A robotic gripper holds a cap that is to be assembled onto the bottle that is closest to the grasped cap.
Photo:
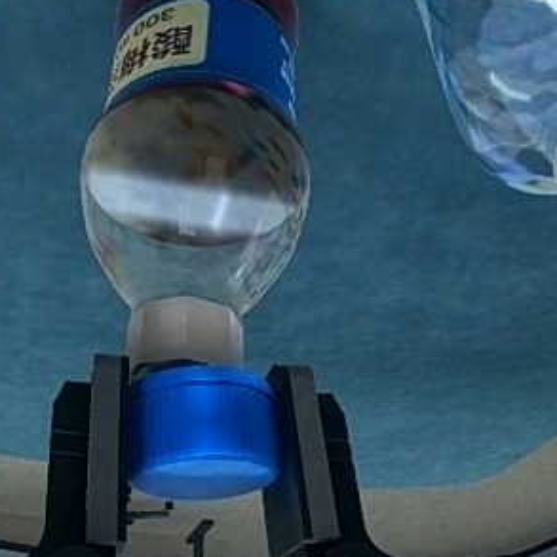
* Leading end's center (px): (197, 399)
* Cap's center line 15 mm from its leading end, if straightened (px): (194, 468)

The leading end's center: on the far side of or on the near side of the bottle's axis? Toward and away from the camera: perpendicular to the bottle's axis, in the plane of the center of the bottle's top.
Near side

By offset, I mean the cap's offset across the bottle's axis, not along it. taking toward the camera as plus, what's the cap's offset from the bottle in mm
+2.5 mm
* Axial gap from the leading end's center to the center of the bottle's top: 4.1 mm
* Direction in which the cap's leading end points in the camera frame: [-0.10, -0.70, 0.71]
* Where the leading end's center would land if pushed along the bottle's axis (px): (197, 381)
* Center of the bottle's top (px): (182, 385)

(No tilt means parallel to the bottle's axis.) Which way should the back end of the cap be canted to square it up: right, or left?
It should be canted left.

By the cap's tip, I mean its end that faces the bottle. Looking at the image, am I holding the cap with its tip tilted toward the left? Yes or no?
Yes
